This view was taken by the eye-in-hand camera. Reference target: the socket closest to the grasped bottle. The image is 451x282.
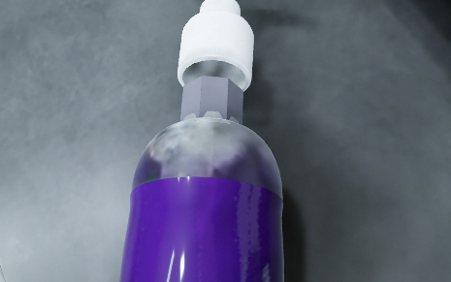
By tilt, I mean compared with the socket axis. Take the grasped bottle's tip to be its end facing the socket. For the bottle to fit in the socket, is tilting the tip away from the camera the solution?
No
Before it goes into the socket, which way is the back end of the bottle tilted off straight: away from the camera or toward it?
The back end is tilted 4.1° toward the camera.
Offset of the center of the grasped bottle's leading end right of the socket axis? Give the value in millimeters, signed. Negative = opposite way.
-0.2
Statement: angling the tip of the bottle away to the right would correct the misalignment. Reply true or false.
true
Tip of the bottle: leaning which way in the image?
Left
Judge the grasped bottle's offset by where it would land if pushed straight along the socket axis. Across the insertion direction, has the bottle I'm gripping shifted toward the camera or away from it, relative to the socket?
It has shifted toward the camera.
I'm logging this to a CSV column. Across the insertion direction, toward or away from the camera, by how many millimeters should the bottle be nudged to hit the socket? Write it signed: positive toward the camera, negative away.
-2.8
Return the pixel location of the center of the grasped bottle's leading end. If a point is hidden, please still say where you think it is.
(212, 95)
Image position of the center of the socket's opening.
(214, 80)
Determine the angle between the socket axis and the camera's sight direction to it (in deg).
57.1
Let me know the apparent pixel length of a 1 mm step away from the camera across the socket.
1.6
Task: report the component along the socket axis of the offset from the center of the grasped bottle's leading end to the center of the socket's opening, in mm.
7.8
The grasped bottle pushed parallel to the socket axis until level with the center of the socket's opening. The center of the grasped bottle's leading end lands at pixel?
(213, 75)
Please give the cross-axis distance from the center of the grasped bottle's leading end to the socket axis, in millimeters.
2.8
